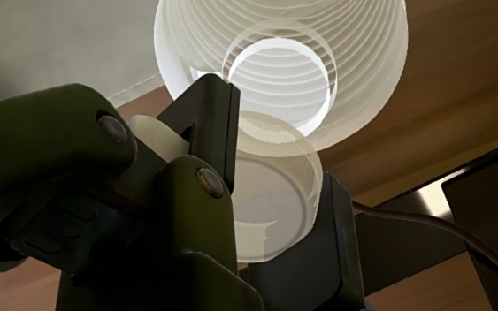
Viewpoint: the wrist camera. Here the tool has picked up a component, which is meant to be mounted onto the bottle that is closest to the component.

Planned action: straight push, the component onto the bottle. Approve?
Not yet. Tilt the component's back end 5° right and 12° closer to the camera, pivoting on its leading end. Shift the component 0.49 cm right and 0.58 cm closer to the camera. Then slide it straight on.
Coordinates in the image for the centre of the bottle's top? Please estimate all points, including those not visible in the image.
[277, 96]
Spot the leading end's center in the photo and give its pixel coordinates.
[248, 171]
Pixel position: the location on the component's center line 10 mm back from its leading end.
[241, 204]
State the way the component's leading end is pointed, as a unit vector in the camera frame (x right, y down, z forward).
[0.17, -0.51, 0.85]
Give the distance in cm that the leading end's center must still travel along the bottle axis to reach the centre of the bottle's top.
2.50 cm
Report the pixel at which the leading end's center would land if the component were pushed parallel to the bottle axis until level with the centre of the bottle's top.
[253, 120]
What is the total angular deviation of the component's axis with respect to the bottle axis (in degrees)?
13°
